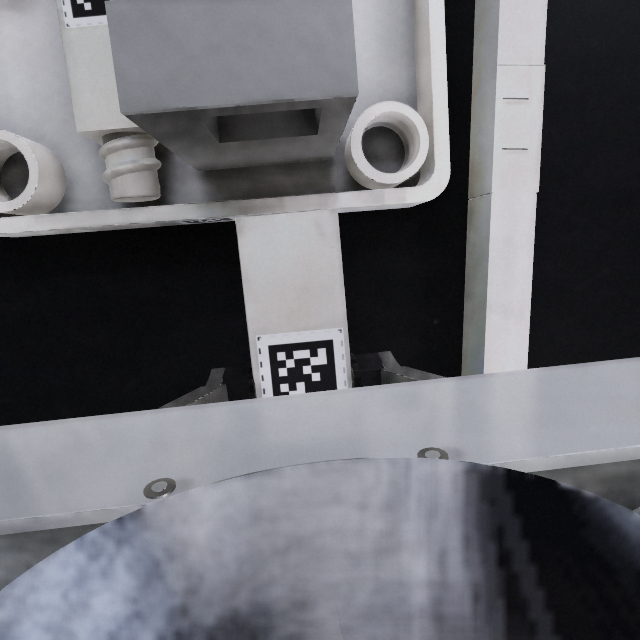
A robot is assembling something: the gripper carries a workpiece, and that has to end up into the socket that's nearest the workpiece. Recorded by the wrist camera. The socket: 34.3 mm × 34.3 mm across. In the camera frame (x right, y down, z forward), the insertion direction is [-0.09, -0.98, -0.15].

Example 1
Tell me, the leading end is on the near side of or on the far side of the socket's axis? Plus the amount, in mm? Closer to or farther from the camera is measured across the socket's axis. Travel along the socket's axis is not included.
1.9 mm to the near side

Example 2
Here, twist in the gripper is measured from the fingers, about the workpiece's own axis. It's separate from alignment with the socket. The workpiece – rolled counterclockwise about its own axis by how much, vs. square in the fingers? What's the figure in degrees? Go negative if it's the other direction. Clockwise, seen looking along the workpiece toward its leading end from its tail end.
1
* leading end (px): (287, 217)
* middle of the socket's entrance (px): (265, 127)
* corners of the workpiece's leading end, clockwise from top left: (234, 217), (337, 208), (331, 216), (245, 224)
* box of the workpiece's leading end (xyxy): [234, 208, 337, 224]
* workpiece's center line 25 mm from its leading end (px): (295, 294)
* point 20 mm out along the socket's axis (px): (271, 192)
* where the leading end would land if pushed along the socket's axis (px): (278, 124)
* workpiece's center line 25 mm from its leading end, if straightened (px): (295, 294)
